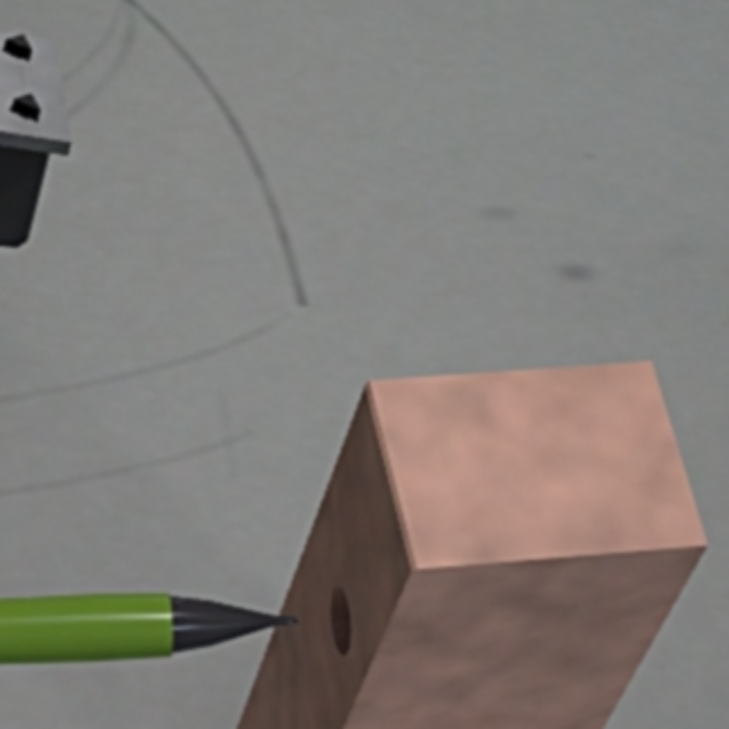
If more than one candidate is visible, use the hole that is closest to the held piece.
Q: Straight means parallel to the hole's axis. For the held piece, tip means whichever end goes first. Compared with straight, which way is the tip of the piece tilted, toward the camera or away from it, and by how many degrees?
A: Toward the camera, 7.3°
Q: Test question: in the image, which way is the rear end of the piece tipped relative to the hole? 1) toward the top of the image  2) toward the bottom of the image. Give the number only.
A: 1
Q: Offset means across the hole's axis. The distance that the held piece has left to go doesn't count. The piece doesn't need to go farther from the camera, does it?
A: Yes, it does.
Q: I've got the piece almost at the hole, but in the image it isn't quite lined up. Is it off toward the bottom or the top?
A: top
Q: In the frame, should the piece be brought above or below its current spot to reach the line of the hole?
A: Below
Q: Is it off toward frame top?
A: Yes
